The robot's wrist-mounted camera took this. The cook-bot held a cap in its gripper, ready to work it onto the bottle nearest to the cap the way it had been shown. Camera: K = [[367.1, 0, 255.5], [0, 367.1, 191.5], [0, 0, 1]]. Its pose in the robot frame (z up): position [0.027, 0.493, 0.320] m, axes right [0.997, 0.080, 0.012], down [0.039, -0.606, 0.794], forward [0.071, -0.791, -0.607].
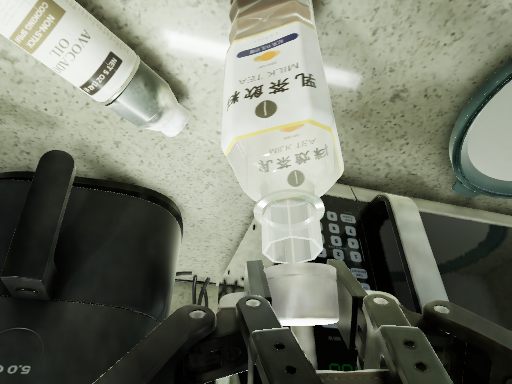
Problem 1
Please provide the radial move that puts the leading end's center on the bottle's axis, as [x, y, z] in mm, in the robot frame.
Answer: [-2.6, 2.7, 0.0]

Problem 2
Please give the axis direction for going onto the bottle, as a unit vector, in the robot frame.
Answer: [0.00, 0.00, -1.00]

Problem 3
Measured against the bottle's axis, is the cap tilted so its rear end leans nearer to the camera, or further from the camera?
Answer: Further

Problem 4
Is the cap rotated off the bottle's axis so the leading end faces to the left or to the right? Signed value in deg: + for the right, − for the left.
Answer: 2

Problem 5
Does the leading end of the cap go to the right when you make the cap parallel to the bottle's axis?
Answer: No

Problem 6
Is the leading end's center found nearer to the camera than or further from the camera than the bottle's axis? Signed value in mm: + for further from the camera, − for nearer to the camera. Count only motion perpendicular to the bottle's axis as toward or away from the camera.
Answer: 3

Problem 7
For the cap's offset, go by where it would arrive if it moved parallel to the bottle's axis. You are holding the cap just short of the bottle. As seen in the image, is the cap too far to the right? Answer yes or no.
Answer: Yes

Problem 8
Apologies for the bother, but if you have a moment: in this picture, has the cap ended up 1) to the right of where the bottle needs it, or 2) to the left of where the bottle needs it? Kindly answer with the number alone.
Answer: 1

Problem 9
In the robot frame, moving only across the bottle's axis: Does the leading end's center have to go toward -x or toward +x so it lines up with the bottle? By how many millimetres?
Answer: 3 mm -x

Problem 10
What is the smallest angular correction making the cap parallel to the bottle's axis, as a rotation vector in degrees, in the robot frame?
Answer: [-15, -1, 0]

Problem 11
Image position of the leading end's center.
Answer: (298, 269)

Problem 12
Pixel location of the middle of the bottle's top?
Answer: (292, 251)

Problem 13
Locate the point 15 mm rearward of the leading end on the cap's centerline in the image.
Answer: (300, 305)

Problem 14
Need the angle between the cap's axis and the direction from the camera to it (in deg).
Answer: 80

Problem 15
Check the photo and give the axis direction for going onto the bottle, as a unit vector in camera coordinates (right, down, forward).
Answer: [-0.01, -0.79, 0.61]

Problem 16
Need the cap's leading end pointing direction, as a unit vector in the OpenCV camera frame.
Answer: [-0.01, -0.93, 0.38]

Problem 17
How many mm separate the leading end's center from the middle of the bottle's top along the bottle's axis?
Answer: 7 mm

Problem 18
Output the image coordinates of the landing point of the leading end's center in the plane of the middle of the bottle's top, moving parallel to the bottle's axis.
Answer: (297, 254)
